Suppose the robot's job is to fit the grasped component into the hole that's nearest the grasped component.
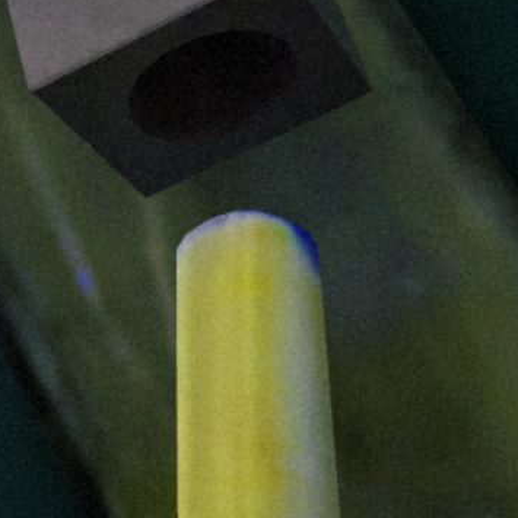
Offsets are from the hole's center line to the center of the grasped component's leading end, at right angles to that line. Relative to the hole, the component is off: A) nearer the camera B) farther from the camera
B
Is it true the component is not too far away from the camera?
No
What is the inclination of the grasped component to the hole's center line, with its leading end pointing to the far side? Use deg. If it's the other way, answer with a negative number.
9
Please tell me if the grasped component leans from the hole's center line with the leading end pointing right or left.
right
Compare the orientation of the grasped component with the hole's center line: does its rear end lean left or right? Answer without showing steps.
left
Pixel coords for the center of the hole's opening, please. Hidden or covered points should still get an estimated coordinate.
(214, 88)
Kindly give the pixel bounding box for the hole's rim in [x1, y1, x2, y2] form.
[128, 30, 300, 142]
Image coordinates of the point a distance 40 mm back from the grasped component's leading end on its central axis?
(256, 481)
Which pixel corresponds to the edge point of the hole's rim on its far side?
(229, 136)
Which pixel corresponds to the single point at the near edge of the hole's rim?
(198, 37)
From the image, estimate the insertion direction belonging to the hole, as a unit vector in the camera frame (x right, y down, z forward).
[-0.19, -0.78, 0.60]
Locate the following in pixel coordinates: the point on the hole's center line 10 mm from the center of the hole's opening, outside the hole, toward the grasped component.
(232, 142)
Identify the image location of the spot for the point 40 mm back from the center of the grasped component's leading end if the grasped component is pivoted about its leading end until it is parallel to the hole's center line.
(326, 488)
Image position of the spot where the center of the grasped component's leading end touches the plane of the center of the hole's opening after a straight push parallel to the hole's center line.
(214, 142)
